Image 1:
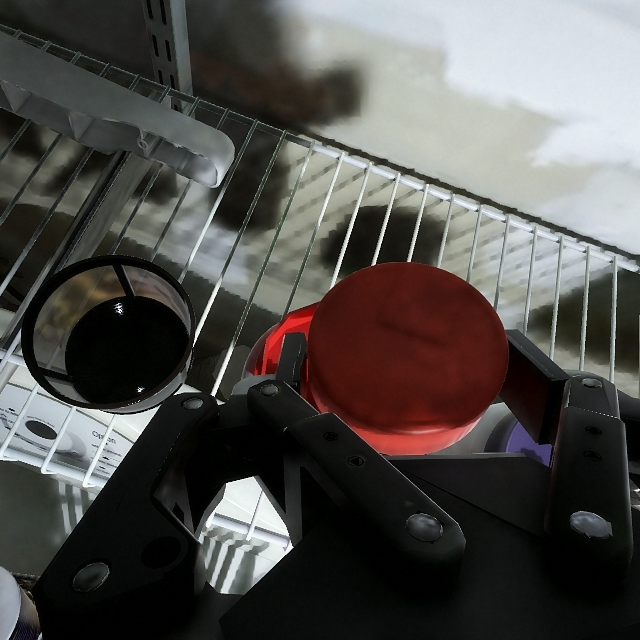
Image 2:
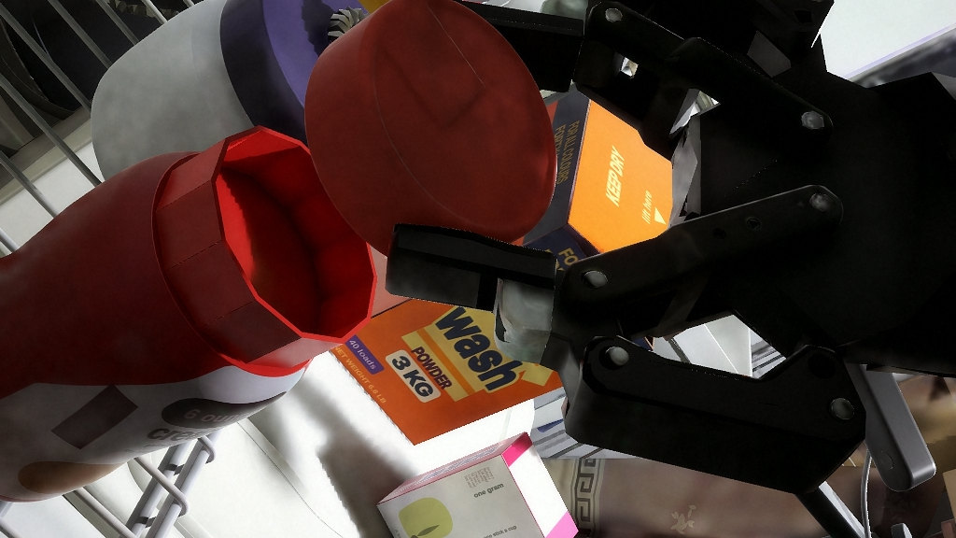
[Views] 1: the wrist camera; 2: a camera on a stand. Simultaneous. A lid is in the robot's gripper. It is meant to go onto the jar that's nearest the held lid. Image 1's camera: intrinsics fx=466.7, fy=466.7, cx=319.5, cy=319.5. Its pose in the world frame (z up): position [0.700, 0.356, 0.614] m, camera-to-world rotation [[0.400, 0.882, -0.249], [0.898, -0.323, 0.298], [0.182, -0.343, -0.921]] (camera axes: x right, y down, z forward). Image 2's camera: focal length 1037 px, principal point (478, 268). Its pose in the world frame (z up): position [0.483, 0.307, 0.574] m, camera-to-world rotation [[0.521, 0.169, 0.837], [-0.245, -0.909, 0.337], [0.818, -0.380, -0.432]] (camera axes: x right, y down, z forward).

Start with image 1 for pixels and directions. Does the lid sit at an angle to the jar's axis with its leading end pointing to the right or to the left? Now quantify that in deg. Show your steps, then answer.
Leading end at (398, 367)
20 mm back along its center line: (405, 340)
If it were straight, that would be at (419, 351)
The difference has a component of 12.2 px to the left
At about 2.99 px/mm, that's 12.2 / 2.99 = 4.1 mm
Its rear end leans asin(4.1 / 20) = 12° that way, so its leading end points to the right
So: 12° right

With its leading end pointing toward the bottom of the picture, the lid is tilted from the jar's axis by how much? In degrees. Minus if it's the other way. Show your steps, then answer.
Leading end at (398, 367)
20 mm back along its center line: (405, 340)
If it were straight, that would be at (419, 351)
The difference has a component of 11.5 px toward the top of the picture
At about 3.02 px/mm, that's 11.5 / 3.02 = 3.8 mm
Its rear end leans asin(3.8 / 20) = 11° that way, so its leading end points toward the bottom of the picture
So: 11

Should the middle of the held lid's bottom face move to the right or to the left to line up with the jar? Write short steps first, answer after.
Leading end at (398, 367), jar at (333, 366)
Gap along the axis ≈ 27.0 mm
Pushed straight on, it lands at (376, 384)
Its miss has a component of 42.6 px to the right
Scale that way ≈ 2.38 px/mm
Offset = 42.6 / 2.38 = 17.9 mm
So: Left

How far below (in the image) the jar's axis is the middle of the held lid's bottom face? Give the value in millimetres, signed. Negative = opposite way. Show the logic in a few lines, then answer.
Leading end at (398, 367), jar at (333, 366)
Gap along the axis ≈ 27.0 mm
Pushed straight on, it lands at (376, 384)
Its miss has a component of 16.2 px toward the bottom of the picture
Scale that way ≈ 2.39 px/mm
Offset = 16.2 / 2.39 = 6.8 mm
So: 6.8
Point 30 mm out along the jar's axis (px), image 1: (350, 344)
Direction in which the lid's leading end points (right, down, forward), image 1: [0.03, 0.52, 0.85]
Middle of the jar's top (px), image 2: (302, 232)
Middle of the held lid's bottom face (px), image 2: (408, 150)
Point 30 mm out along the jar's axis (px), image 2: (398, 181)
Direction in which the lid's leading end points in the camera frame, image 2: [-0.68, 0.31, 0.67]
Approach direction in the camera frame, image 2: [-0.82, 0.38, 0.43]
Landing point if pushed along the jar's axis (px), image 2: (326, 195)

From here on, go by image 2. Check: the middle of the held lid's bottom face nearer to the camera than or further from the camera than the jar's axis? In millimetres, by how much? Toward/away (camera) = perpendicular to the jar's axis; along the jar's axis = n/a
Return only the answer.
18.5 mm further

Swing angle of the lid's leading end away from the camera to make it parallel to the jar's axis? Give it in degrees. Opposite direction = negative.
-16

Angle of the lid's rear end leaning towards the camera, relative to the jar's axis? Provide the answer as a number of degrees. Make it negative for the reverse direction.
16
